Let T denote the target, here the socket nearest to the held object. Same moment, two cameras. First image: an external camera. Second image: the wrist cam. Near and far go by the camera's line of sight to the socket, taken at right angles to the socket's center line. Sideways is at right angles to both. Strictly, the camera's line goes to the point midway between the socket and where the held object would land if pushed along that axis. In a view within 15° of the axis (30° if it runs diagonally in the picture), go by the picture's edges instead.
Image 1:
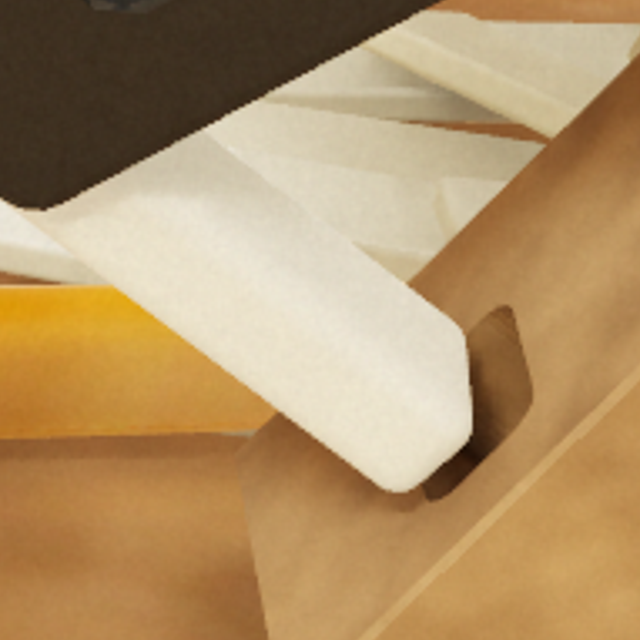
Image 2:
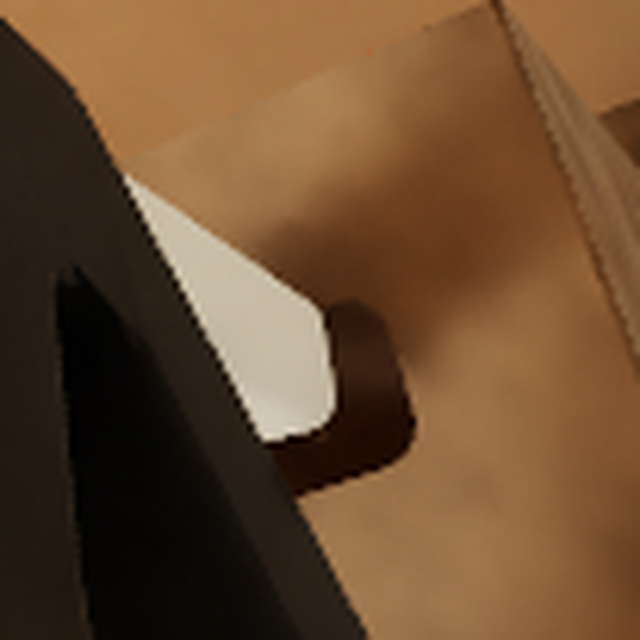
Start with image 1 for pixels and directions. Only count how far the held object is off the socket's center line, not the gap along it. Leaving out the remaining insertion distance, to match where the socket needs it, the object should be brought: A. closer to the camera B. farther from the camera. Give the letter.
B

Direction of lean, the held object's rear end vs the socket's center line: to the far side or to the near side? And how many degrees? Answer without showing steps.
1° to the near side

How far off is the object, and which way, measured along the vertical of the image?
1.9 mm toward the bottom

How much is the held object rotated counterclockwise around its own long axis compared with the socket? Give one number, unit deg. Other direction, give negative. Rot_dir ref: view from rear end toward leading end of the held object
-6

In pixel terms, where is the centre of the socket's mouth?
(469, 402)

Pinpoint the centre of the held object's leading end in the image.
(438, 419)

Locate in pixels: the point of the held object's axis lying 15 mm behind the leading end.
(257, 282)

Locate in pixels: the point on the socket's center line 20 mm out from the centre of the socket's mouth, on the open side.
(225, 219)

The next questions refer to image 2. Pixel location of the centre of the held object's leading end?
(240, 388)

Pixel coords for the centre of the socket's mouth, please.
(282, 411)

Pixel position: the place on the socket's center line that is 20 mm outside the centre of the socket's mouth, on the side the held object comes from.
(104, 302)

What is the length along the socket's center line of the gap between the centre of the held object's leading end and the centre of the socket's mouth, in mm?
1.4

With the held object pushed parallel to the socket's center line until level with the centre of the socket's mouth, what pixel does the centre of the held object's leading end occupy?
(251, 394)

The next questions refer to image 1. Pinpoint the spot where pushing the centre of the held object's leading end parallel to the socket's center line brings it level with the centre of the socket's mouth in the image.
(455, 432)

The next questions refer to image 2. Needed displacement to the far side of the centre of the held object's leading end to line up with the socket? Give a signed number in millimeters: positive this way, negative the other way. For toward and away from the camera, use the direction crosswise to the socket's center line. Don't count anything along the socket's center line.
-2.1

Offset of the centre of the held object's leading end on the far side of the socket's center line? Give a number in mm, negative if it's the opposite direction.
+2.1
